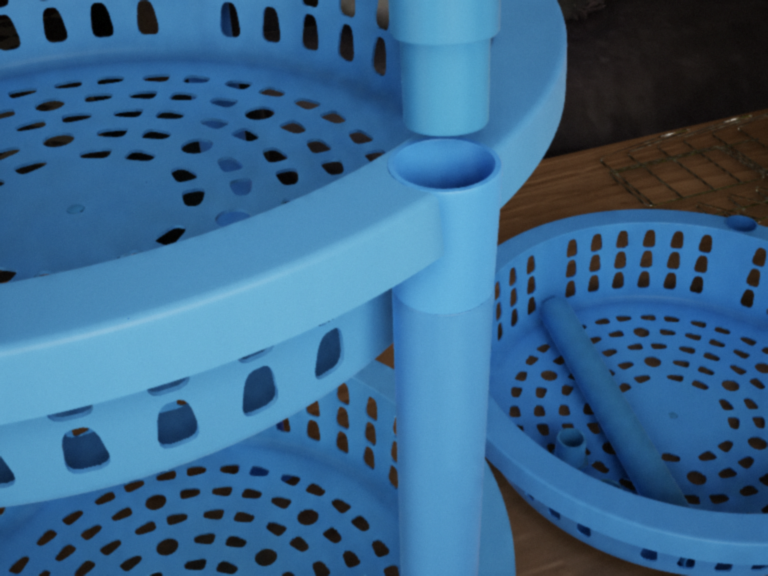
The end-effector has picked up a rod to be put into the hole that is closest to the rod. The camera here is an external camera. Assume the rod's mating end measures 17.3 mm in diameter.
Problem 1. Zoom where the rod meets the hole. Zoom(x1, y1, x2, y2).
zoom(340, 0, 560, 220)
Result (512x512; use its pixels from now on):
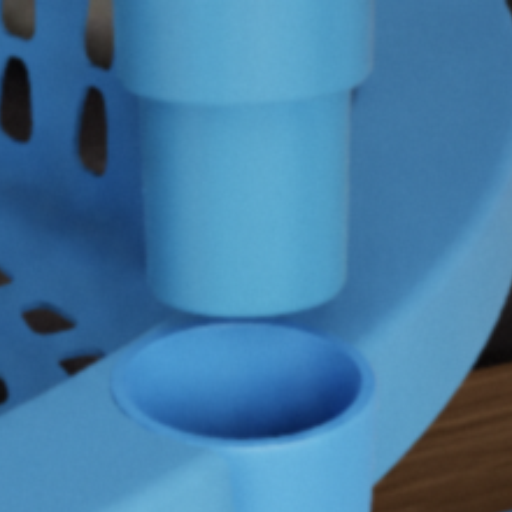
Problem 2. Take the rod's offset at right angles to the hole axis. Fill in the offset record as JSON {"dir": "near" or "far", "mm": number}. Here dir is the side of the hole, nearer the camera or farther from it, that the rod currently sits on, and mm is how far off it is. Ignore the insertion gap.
{"dir": "far", "mm": 10.4}
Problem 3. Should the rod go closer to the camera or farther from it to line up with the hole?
Closer
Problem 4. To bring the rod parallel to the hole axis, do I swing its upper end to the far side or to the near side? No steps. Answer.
Near side
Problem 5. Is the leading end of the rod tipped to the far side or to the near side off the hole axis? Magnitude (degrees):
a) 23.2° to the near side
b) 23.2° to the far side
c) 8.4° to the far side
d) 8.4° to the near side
d
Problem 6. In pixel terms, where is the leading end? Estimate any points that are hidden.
(246, 285)
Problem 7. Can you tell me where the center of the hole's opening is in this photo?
(242, 378)
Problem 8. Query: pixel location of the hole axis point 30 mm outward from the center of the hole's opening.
(246, 29)
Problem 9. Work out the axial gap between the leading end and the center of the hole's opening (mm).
3.3 mm
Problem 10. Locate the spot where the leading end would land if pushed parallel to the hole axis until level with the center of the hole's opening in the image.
(246, 320)
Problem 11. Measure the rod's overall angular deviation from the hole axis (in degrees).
8.5°
